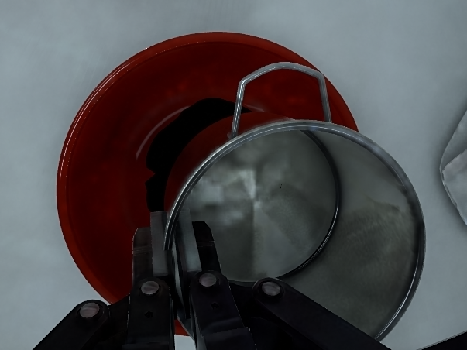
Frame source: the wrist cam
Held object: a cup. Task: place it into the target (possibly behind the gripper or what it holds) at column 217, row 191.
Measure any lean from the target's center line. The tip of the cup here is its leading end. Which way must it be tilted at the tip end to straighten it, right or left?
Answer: left

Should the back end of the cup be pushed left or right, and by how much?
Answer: Right, 2°

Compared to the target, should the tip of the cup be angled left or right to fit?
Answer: Left.

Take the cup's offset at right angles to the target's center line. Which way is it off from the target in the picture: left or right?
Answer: Right

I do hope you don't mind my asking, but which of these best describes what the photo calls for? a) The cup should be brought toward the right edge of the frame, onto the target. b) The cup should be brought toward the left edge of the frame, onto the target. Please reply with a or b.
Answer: b

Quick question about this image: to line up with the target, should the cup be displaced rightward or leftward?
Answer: It should be displaced leftward.

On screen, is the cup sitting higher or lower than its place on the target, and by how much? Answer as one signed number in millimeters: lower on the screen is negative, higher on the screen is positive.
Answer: -2.5 mm

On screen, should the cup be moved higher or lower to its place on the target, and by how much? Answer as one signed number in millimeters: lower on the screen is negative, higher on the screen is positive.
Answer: +2.5 mm

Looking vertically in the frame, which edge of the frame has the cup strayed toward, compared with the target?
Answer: The bottom edge
